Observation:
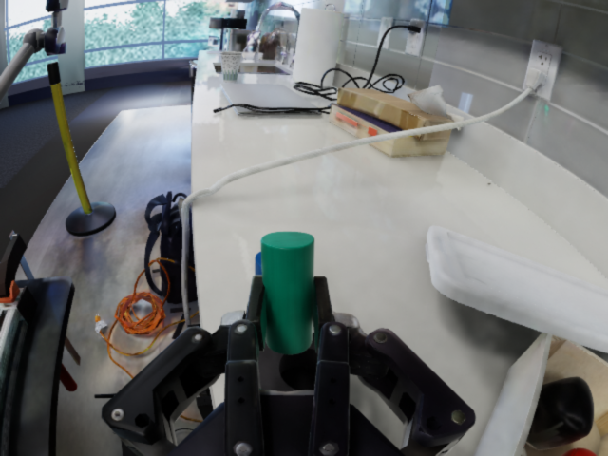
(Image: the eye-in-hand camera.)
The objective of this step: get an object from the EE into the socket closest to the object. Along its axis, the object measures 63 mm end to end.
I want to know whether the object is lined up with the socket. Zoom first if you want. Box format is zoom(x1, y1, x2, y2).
zoom(170, 180, 430, 440)
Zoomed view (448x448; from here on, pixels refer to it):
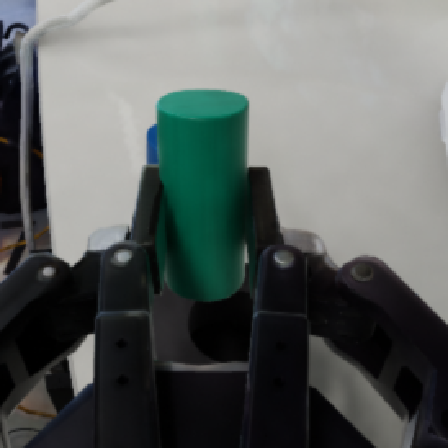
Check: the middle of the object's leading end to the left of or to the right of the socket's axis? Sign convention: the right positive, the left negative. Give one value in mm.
-12.6
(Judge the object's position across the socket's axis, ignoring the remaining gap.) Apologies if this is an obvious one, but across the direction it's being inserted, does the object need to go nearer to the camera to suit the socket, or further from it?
nearer
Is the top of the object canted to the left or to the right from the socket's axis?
Left
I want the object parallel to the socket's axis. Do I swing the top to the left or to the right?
Right
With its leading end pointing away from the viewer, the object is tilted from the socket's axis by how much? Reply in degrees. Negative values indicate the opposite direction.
-18
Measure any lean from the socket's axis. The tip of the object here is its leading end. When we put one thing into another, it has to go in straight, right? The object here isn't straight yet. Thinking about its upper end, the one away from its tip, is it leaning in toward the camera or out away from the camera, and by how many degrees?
Out away from the camera, 18 degrees.
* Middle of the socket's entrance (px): (233,324)
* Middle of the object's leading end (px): (205,277)
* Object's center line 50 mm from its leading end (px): (203,142)
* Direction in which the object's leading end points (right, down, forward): [-0.01, 0.96, 0.28]
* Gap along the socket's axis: 22.0 mm
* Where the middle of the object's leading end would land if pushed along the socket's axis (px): (200,309)
